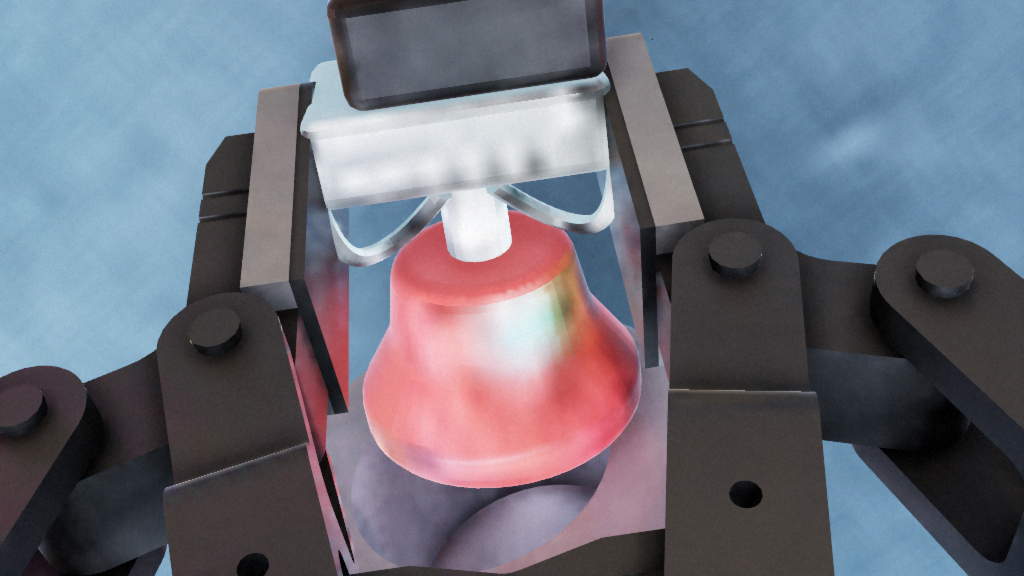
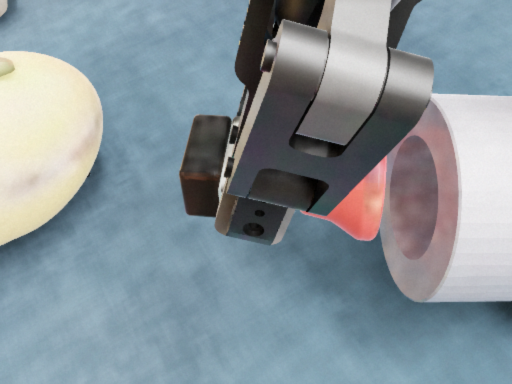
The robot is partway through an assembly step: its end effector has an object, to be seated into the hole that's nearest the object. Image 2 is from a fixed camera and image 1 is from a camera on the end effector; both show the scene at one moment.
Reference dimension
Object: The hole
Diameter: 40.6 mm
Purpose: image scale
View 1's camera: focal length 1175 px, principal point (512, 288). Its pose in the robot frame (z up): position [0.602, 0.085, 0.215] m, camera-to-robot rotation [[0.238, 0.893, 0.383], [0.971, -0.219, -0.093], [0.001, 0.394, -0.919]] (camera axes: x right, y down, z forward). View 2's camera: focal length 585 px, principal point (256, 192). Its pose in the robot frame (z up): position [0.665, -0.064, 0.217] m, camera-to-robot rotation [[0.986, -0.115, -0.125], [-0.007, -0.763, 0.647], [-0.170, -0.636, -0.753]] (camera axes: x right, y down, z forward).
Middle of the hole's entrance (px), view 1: (478, 460)
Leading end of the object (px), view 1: (505, 402)
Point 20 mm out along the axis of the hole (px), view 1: (434, 367)
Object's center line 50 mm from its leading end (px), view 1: (452, 78)
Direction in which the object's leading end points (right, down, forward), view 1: [0.13, 0.84, 0.52]
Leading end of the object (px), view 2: (378, 181)
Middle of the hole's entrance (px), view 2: (411, 197)
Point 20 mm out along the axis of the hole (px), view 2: (352, 197)
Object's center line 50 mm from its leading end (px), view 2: (230, 172)
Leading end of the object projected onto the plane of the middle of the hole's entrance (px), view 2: (405, 182)
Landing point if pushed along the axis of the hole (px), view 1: (524, 445)

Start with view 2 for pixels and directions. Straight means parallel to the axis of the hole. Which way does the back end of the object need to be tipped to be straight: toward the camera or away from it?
The back end needs to be tipped toward the camera.

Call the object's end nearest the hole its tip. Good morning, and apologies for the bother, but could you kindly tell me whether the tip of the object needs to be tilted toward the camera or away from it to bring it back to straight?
Away

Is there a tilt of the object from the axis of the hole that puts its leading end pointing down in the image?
Yes

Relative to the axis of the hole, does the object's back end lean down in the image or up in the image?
Up

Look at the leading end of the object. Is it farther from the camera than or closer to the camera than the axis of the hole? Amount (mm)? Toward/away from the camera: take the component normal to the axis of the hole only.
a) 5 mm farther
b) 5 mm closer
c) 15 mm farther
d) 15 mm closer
a
